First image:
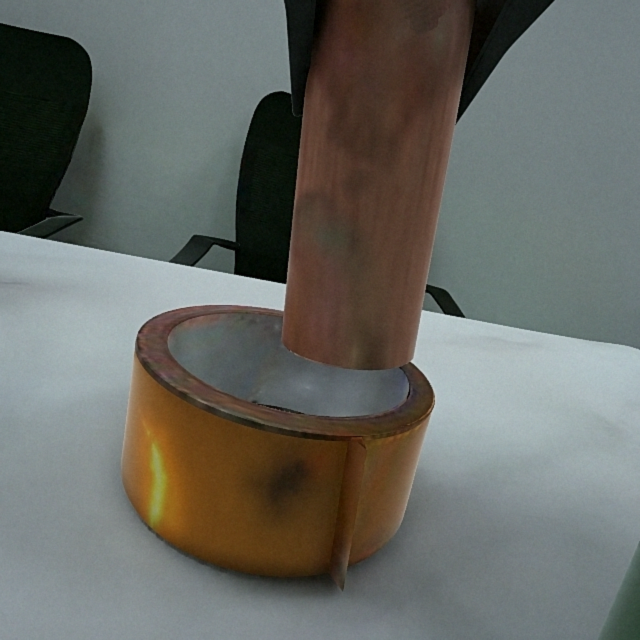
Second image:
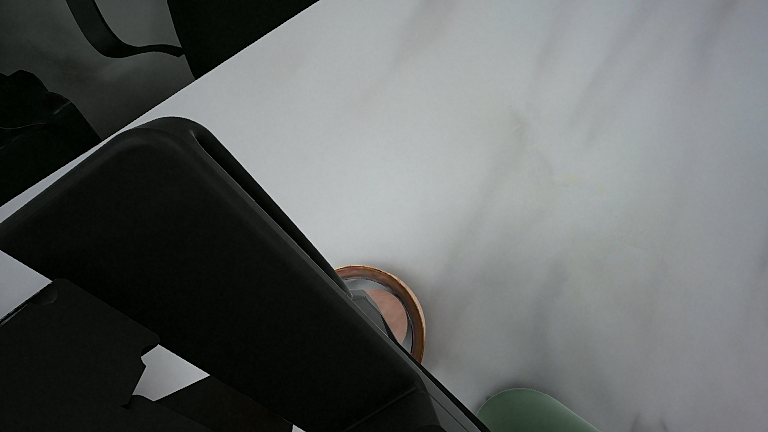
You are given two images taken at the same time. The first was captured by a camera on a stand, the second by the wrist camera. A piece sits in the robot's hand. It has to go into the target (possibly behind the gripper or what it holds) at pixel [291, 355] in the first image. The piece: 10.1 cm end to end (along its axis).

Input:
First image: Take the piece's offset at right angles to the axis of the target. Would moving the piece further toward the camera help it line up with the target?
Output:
Yes
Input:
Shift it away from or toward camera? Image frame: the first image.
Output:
Toward
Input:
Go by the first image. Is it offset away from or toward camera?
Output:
Away
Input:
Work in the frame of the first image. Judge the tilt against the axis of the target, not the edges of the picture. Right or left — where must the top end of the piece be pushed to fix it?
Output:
It must be pushed to the right.
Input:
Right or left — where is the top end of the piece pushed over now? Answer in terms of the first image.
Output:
It is pushed over to the left.
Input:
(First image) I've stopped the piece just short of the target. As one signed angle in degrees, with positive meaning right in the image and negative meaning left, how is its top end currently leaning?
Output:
-7°
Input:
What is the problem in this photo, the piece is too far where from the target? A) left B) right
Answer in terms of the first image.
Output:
B
